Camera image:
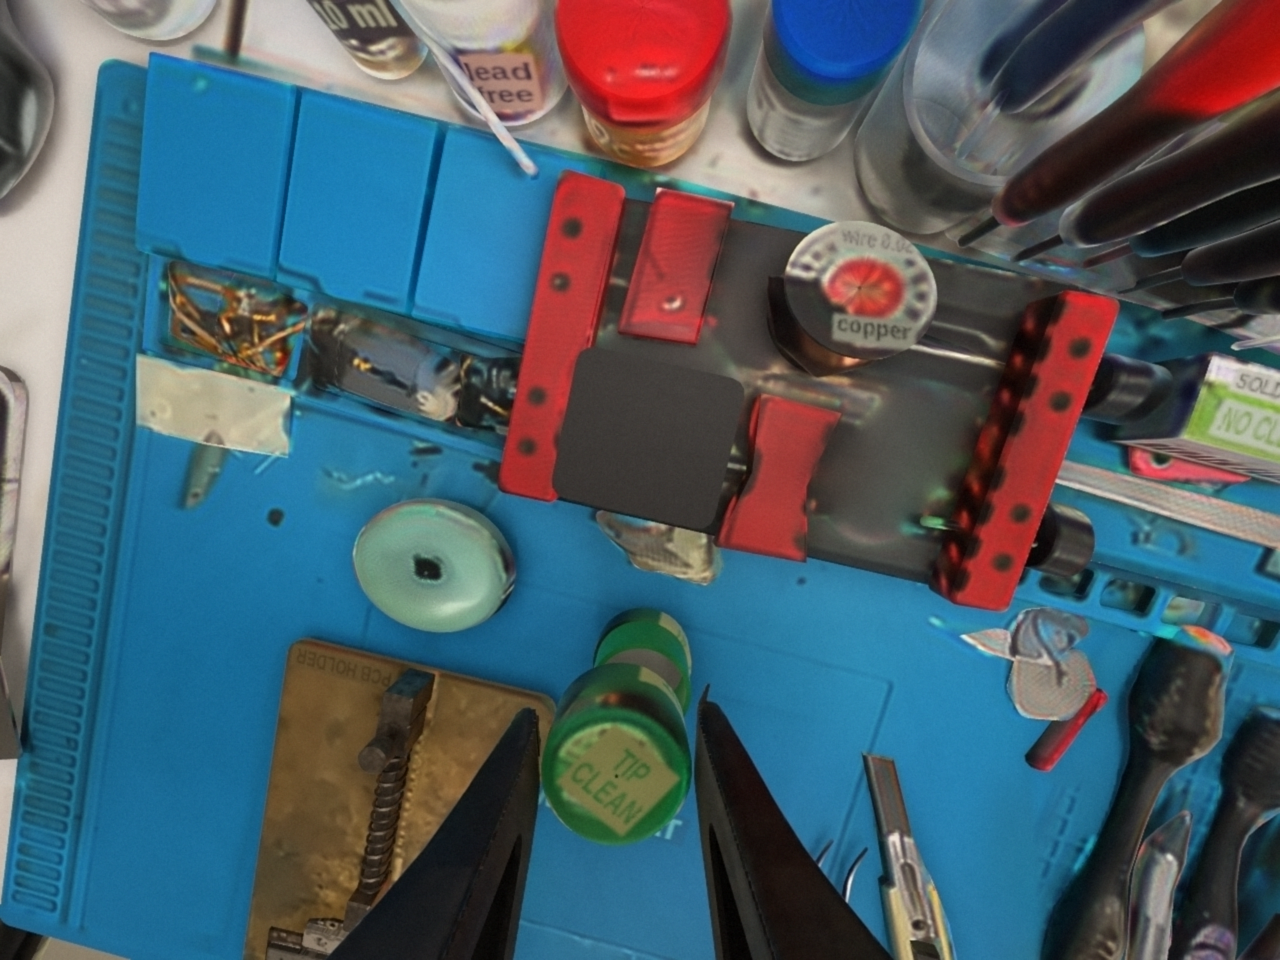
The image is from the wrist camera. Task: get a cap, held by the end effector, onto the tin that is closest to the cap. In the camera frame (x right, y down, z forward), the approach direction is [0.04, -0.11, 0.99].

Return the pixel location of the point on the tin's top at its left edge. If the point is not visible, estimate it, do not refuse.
(588, 686)

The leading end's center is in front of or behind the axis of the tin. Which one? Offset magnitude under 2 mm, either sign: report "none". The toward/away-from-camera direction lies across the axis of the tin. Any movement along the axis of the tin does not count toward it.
none

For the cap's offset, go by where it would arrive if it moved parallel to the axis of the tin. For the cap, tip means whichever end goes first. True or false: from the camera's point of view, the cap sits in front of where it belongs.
False

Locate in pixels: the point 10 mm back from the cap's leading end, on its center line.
(617, 754)

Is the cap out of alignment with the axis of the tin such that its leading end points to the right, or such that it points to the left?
left

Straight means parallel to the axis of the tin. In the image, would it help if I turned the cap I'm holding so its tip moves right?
Yes

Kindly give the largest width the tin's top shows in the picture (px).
103

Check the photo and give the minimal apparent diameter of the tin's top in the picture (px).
96

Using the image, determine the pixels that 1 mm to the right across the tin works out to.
3.9

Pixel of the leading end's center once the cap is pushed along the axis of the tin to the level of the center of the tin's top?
(623, 694)

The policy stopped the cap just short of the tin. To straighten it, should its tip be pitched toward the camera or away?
Its tip should be pitched toward the camera.

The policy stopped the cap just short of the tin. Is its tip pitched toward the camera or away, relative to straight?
Its tip is pitched away from the camera.

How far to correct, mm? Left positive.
-4.2 mm

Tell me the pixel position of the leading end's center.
(618, 727)

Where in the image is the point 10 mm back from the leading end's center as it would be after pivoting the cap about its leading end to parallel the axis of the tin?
(614, 758)

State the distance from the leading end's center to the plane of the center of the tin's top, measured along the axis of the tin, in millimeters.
13.4

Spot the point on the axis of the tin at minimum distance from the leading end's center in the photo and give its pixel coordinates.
(637, 725)

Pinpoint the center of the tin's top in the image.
(640, 692)
